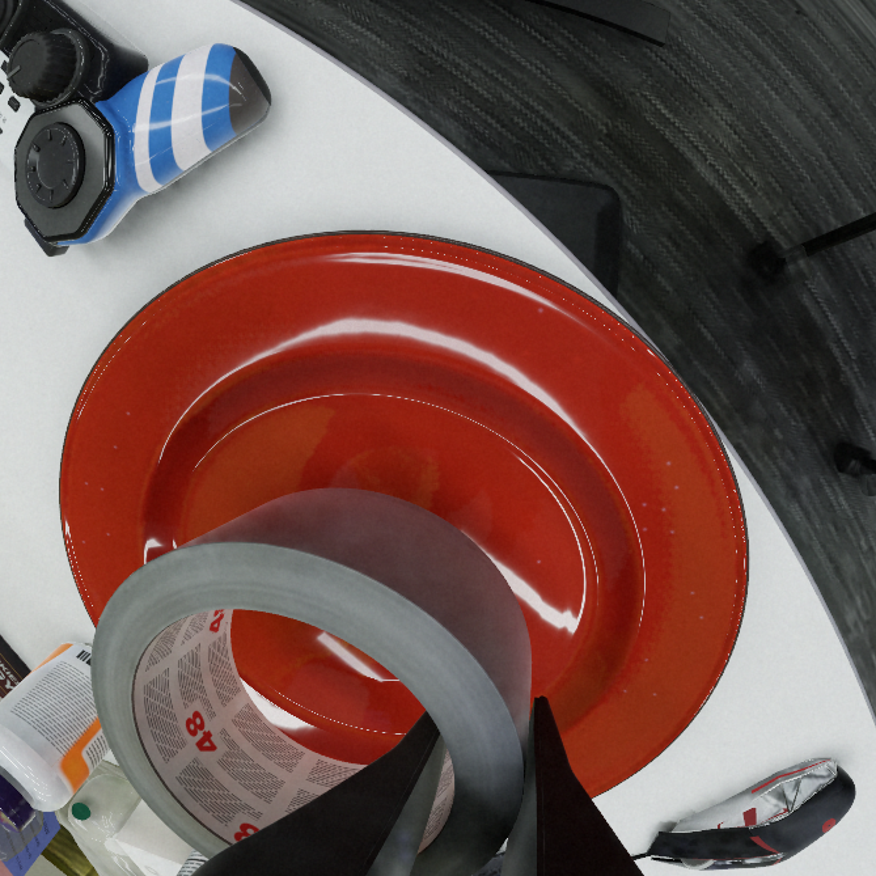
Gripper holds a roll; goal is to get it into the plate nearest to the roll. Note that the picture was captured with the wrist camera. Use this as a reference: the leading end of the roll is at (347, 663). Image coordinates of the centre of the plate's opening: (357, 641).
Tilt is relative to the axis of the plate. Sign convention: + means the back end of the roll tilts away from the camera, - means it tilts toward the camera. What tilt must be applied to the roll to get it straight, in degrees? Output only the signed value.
+12
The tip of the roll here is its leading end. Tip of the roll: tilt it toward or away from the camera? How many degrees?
Toward, 12°
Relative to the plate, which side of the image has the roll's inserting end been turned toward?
Right
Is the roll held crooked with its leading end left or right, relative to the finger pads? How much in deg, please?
Left, 1°
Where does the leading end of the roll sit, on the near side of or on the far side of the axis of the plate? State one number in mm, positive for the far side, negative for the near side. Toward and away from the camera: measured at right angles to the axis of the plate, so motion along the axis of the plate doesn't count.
-16.1
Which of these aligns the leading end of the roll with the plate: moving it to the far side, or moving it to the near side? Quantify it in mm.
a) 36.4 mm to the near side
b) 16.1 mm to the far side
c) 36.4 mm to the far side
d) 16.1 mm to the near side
b
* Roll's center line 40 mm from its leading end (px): (291, 746)
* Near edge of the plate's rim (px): (496, 260)
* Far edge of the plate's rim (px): (286, 796)
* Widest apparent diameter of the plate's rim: 692 px
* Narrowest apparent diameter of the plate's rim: 571 px
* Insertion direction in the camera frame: [0.33, -0.34, 0.88]
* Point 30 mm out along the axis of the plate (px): (330, 704)
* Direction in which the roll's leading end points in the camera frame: [0.36, -0.11, 0.92]
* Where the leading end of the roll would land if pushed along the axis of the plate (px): (370, 608)
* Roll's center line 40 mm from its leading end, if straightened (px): (297, 773)
